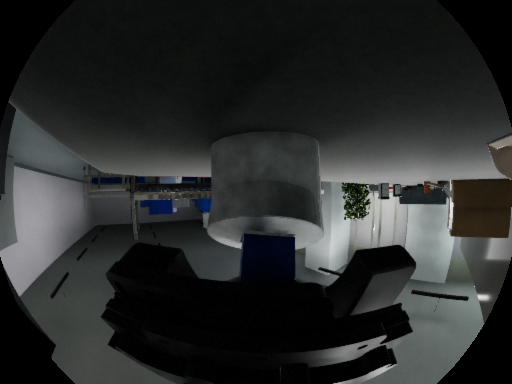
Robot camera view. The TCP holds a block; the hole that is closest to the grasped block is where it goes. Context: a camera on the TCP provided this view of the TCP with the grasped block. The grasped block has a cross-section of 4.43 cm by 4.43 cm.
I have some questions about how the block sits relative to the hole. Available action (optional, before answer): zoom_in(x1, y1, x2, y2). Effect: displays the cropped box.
zoom_in(230, 210, 330, 310)
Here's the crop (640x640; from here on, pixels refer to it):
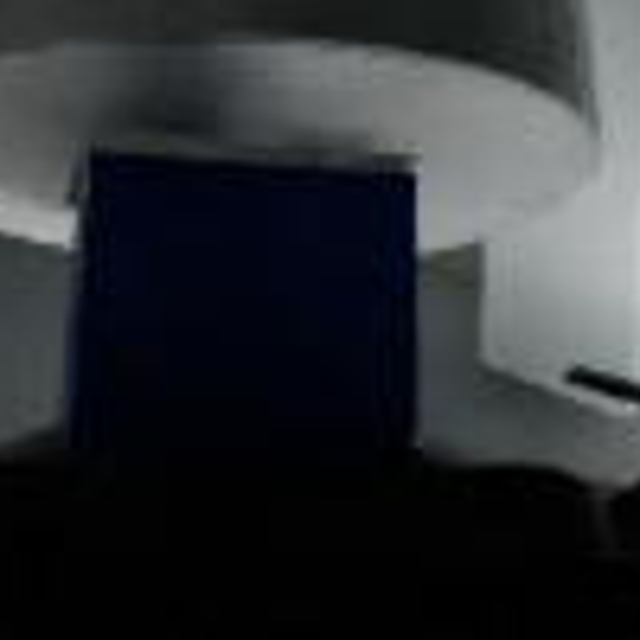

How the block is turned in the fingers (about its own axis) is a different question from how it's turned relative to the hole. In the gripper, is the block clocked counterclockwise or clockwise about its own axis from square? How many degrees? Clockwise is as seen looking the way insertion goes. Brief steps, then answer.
Across its leading end, its midline runs from [80, 193] to [371, 213]
Square in the fingers, that would run from [81, 200] to [376, 207]
So it's rolled about 10° clockwise
Final answer: 10 deg clockwise

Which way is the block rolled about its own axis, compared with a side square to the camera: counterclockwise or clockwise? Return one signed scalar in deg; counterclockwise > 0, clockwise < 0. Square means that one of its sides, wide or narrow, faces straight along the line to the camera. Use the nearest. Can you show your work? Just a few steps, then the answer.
Across its leading end, its midline runs from [80, 193] to [371, 213]
Square to the camera, that would run from [81, 199] to [376, 207]
So it's rolled about 10° clockwise
Final answer: -10

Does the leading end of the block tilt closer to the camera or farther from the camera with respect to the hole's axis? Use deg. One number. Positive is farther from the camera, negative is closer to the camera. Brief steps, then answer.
If it were straight, the block would be seen about 75° from end-on
It's seen about 74° from end-on
Its tail end leans 75 - 74 = 1° closer to the camera, so its leading end points farther from the camera
Final answer: +1

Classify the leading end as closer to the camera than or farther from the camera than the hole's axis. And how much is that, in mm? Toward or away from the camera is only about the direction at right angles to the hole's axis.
Can't tell exactly from this view: probably between 11.0 mm closer and 4.0 mm farther. I'd look again from closer, or from another side.

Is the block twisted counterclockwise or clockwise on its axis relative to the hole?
Counterclockwise

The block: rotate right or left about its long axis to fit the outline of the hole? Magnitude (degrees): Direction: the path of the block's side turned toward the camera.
4 deg right

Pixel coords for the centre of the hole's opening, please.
[225, 187]

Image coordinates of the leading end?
[228, 205]

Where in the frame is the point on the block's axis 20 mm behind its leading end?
[224, 336]

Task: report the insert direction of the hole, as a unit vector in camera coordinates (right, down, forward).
[0.06, -0.85, 0.52]

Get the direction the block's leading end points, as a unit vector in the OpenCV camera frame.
[0.05, -0.85, 0.52]

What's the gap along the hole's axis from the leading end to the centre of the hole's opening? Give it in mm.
2.6 mm

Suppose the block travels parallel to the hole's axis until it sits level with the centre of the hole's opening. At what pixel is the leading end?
[229, 188]
